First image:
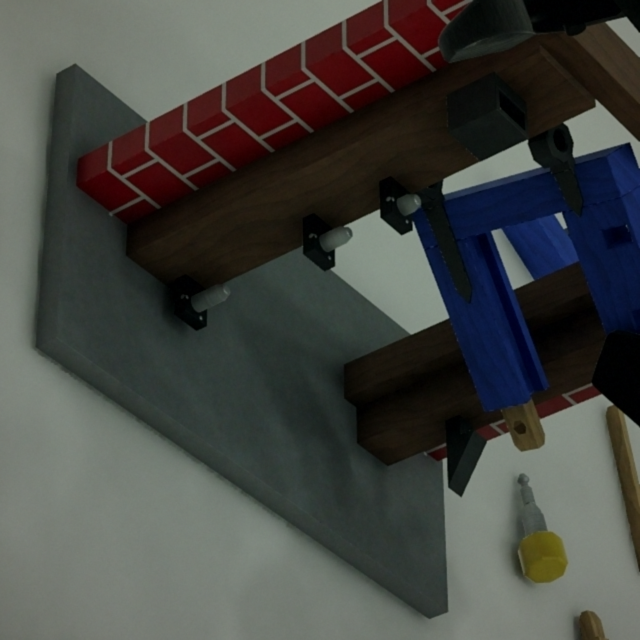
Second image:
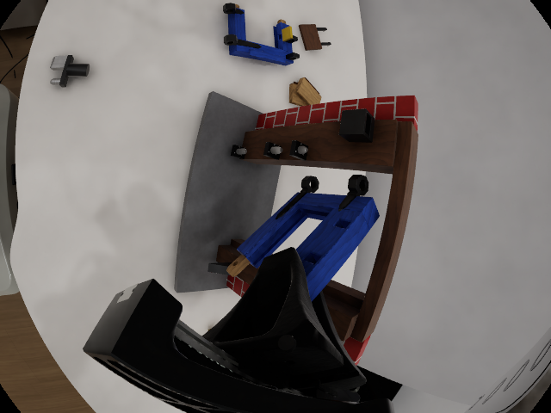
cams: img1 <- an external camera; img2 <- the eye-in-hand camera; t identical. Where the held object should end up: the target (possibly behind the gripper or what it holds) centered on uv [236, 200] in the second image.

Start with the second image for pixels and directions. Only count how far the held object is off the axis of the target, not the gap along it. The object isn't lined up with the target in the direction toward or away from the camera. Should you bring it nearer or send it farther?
Farther
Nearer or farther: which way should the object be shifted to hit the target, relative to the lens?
Farther
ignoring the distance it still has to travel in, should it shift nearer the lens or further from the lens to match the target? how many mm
further from the lens, 5.4 mm
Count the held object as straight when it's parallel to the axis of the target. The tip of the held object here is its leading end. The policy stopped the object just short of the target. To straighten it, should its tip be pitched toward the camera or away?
Its tip should be pitched toward the camera.
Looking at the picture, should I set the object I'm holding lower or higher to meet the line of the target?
higher
